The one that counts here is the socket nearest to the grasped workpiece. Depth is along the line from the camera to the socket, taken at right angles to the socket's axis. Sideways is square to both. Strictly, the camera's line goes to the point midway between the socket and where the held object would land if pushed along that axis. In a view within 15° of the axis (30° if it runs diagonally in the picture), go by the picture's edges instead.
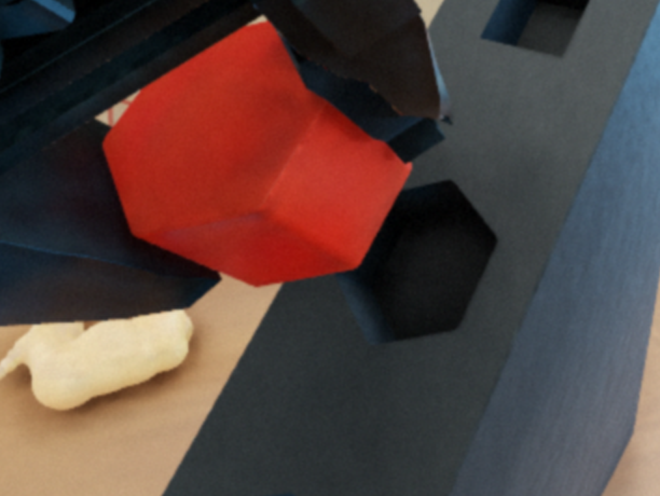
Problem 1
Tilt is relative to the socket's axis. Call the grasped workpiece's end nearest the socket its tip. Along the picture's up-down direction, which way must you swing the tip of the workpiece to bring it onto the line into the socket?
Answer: Upward
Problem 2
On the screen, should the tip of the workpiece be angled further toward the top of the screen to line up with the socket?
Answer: Yes
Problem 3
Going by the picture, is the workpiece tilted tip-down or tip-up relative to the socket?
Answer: tip-down
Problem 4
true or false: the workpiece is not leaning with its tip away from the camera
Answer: false
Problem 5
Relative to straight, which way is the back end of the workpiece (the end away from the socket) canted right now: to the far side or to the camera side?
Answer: Camera side
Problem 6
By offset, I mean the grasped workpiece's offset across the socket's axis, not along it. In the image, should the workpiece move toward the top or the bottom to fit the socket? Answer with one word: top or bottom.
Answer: bottom
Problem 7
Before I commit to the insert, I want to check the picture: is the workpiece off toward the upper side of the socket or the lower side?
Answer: It's off toward the upper side in the picture.
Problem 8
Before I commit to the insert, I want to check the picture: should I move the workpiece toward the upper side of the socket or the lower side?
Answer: Move it toward the lower side in the picture.
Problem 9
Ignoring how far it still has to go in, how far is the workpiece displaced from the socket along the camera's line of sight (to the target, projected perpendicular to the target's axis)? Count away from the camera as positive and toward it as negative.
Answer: +3.9 mm
